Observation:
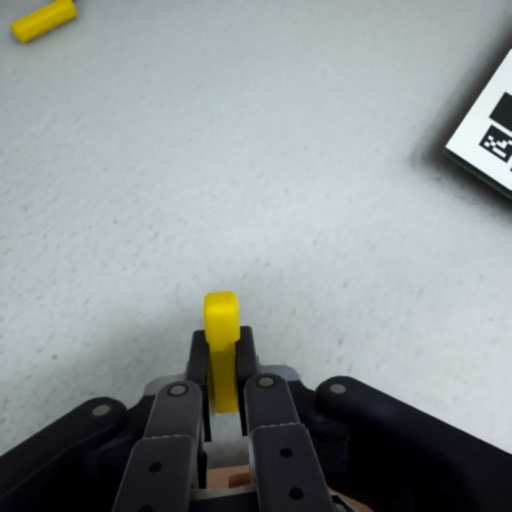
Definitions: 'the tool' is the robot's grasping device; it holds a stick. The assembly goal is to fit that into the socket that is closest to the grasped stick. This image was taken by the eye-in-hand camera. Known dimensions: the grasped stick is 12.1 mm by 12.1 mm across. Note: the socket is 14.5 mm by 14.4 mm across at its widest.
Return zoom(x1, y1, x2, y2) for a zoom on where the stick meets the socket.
zoom(110, 282, 340, 512)
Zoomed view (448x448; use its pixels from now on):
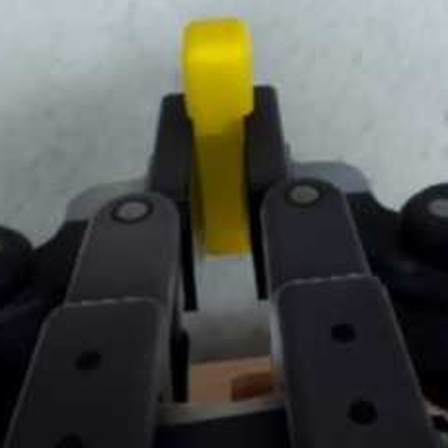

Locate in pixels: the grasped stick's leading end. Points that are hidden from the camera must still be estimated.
[230, 236]

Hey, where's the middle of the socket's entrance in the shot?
[265, 387]

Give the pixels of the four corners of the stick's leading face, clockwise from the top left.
[203, 217], [255, 212], [258, 256], [203, 262]

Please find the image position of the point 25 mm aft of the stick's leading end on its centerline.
[223, 149]

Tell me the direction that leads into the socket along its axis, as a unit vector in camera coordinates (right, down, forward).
[0.08, 0.99, -0.12]

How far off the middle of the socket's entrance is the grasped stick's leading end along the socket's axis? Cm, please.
3.1 cm

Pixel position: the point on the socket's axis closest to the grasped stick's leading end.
[254, 234]

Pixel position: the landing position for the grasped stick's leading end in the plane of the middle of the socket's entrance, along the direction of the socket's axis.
[240, 391]

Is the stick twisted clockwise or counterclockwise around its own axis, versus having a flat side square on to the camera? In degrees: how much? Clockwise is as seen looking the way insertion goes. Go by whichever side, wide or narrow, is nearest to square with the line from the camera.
1.7 degrees clockwise

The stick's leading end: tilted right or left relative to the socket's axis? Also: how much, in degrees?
0.1 degrees left

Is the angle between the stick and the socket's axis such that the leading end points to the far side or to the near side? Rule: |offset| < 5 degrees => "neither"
far side

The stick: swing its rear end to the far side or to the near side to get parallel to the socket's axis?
far side

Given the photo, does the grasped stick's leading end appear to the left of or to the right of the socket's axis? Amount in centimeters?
0.5 cm left

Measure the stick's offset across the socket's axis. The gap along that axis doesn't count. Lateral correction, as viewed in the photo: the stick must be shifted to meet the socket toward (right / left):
Right
